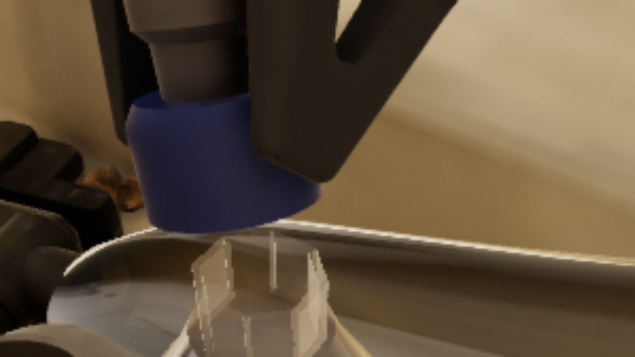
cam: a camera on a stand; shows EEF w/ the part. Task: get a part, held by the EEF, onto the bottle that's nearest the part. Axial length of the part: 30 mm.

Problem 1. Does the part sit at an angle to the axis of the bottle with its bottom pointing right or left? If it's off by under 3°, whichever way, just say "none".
Right
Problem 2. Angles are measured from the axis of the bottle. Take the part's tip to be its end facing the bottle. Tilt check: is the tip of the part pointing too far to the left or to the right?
right
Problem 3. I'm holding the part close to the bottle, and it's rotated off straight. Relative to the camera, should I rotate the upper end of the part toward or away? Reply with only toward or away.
toward
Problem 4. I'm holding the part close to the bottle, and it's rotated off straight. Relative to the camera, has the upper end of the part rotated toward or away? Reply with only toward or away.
away
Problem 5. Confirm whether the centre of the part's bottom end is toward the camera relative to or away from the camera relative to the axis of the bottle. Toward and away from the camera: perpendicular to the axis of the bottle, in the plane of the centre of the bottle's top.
Away
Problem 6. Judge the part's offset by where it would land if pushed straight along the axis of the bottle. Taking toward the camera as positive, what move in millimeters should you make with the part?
7 mm
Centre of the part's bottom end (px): [235, 201]
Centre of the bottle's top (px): [259, 273]
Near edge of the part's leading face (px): [232, 231]
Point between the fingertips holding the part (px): [219, 166]
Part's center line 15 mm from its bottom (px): [215, 98]
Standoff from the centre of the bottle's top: 8 mm
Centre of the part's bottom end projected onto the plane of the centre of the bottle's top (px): [238, 242]
